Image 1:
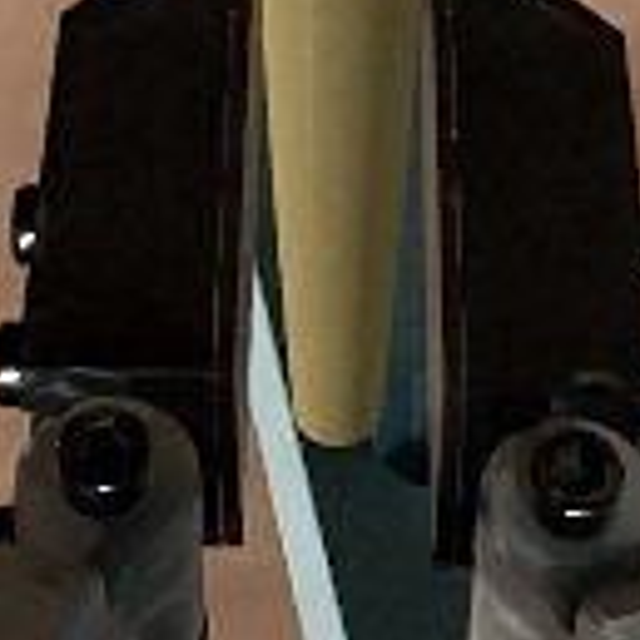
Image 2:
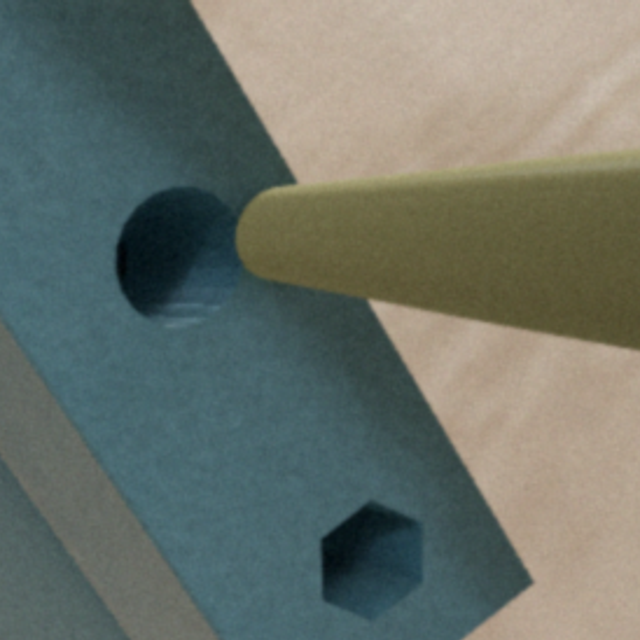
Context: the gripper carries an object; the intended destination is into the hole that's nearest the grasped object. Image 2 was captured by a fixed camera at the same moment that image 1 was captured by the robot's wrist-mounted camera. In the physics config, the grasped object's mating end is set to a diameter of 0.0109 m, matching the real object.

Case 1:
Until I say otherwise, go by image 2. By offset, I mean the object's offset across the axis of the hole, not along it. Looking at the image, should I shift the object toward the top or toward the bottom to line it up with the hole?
Shift it toward the bottom of the image.
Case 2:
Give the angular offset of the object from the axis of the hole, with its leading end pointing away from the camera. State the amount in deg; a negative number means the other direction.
0
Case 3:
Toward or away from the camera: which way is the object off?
Away from the camera
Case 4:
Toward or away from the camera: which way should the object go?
Toward the camera
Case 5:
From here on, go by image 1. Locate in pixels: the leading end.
(337, 407)
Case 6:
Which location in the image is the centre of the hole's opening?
(437, 426)
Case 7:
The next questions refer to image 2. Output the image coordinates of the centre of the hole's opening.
(180, 256)
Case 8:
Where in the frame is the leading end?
(277, 233)
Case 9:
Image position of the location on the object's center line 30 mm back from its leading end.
(526, 243)
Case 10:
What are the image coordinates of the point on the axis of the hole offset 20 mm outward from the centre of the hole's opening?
(309, 250)
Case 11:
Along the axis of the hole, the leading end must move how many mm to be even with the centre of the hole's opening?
0.4 mm
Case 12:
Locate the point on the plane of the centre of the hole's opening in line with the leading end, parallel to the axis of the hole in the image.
(275, 233)
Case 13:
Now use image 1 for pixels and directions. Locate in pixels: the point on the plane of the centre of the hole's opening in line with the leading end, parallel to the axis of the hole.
(337, 409)
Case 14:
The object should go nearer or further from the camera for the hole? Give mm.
Nearer, 1.6 mm.
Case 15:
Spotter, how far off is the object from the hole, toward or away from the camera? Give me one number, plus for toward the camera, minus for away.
-1.6 mm
